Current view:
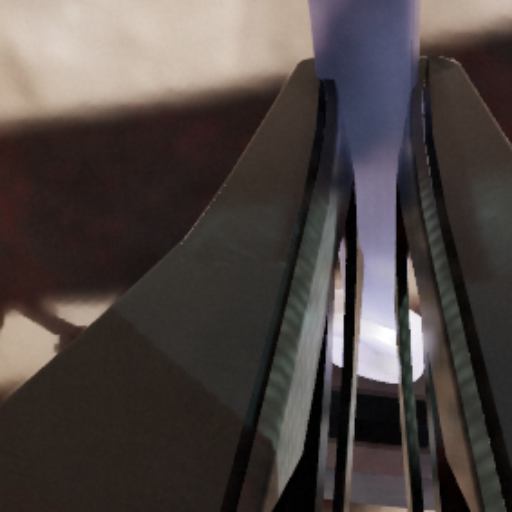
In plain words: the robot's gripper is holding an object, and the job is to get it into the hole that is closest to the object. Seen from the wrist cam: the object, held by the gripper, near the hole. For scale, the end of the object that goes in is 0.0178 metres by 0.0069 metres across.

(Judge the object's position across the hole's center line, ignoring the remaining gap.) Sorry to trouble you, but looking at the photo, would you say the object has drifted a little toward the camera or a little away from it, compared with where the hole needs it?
away
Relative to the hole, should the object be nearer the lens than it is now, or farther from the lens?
Nearer
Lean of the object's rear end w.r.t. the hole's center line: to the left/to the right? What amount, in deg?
1° left
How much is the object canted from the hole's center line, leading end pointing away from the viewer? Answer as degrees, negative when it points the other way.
+1
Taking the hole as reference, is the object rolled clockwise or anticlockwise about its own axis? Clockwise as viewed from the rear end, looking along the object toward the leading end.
clockwise
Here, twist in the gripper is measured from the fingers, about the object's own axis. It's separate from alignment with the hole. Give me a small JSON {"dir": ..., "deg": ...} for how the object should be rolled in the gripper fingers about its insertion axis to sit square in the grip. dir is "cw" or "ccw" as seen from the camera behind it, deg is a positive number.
{"dir": "ccw", "deg": 21}
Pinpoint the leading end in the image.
(372, 358)
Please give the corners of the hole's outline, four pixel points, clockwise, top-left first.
(317, 388), (436, 401), (430, 448), (308, 434)
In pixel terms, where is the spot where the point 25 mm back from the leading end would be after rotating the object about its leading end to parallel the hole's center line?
(370, 293)
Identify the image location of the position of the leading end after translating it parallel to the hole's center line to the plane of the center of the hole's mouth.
(373, 394)
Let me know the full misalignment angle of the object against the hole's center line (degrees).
1
